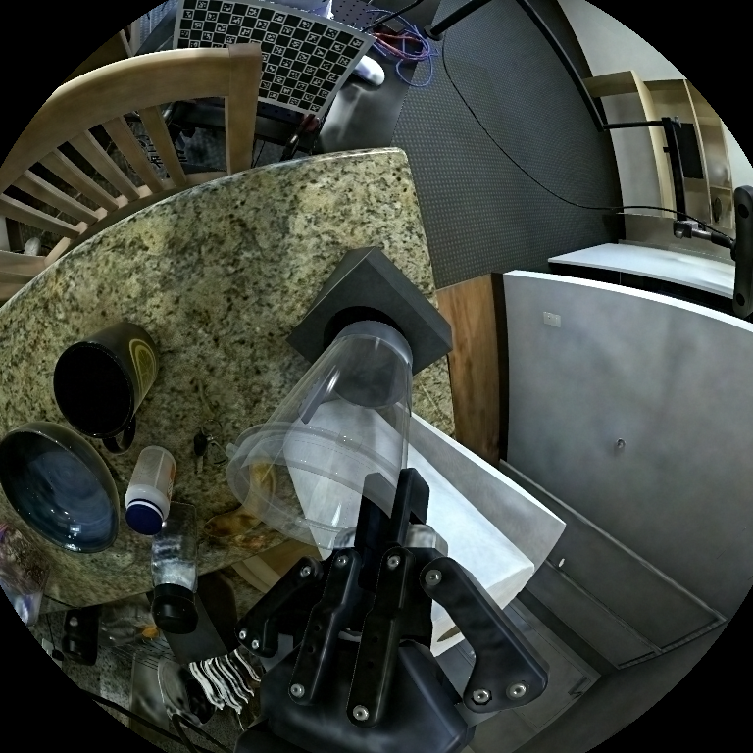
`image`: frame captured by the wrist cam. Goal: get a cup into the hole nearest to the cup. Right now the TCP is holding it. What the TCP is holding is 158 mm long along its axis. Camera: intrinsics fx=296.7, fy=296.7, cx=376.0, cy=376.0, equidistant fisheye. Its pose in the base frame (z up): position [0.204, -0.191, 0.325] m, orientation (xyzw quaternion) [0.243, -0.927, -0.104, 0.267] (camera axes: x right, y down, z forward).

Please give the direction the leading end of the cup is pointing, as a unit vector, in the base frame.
[-0.35, -0.55, -0.76]
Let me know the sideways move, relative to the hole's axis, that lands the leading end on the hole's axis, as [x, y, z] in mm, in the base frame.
[11.1, -1.2, -3.9]
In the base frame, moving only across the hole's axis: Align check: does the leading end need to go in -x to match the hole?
No
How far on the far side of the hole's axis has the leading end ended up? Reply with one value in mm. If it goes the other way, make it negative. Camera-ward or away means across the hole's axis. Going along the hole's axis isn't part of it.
3.6
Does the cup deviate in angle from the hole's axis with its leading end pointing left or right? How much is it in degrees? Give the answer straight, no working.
Right, 1°
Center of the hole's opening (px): (363, 344)
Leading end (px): (372, 356)
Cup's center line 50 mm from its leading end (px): (358, 390)
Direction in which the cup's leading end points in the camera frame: [0.19, -0.58, 0.79]
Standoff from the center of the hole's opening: 6.3 mm
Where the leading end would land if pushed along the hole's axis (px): (373, 352)
